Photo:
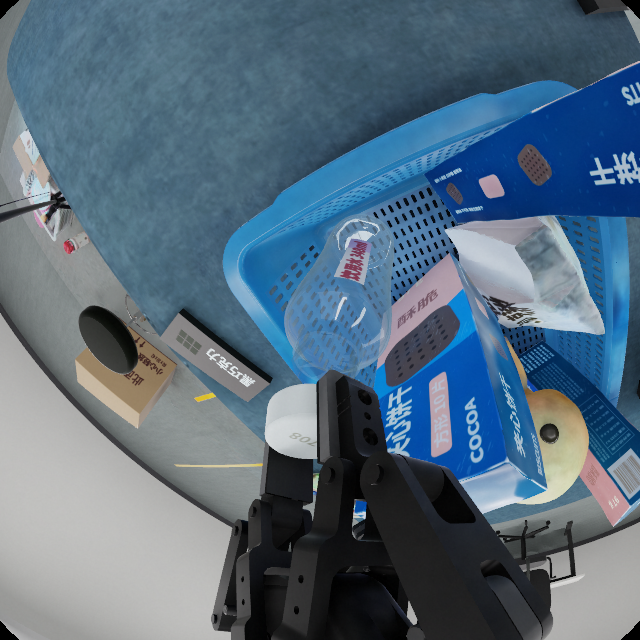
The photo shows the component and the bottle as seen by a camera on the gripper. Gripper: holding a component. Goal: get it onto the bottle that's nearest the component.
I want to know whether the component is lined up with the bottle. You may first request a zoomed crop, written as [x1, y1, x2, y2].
[230, 320, 370, 460]
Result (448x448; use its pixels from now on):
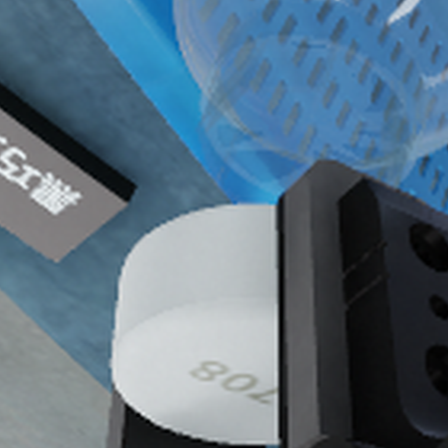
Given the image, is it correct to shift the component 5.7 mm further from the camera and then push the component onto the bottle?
No. That move goes the wrong way. Swing the component's tail end 15 deg to the left, pivoting on its leading end. Move the component 5.7 mm nearer to the camera. Then push it straight on.
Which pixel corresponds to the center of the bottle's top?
(296, 163)
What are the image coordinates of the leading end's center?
(254, 282)
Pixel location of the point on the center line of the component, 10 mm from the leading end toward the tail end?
(254, 345)
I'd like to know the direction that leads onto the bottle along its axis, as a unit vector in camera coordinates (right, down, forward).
[0.23, -0.56, 0.80]
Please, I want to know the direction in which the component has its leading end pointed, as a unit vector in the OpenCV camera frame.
[-0.02, -0.62, 0.79]
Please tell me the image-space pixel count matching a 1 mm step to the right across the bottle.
7.0
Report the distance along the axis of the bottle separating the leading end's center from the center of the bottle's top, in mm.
18.3
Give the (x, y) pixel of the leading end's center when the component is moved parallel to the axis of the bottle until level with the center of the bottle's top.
(286, 187)
